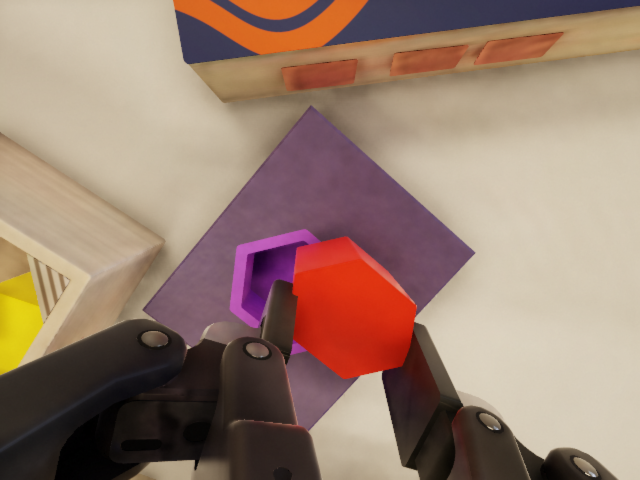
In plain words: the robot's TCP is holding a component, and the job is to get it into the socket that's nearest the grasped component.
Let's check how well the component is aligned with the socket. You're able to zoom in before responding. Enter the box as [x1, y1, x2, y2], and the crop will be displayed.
[170, 80, 520, 430]
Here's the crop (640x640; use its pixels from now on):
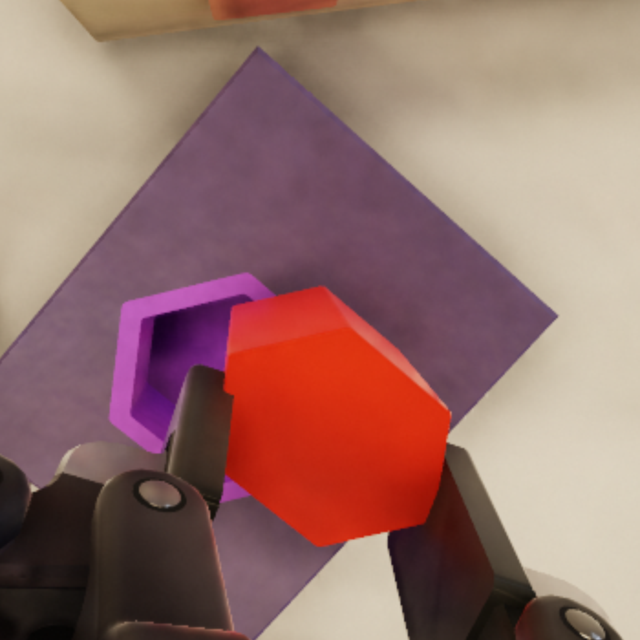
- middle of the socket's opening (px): [230, 391]
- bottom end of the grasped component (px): [310, 370]
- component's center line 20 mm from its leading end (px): [320, 401]
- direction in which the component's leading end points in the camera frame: [-0.04, -0.17, 0.98]
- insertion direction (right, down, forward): [-0.02, -0.17, 0.98]
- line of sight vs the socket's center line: 18°
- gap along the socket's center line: 2.4 mm
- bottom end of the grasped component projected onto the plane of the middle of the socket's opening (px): [310, 367]
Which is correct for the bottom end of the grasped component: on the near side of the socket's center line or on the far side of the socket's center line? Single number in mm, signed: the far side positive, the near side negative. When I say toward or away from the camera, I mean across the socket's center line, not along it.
-4.2
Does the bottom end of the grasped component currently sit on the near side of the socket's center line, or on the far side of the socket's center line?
near side
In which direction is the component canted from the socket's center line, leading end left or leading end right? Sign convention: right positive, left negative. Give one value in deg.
-1
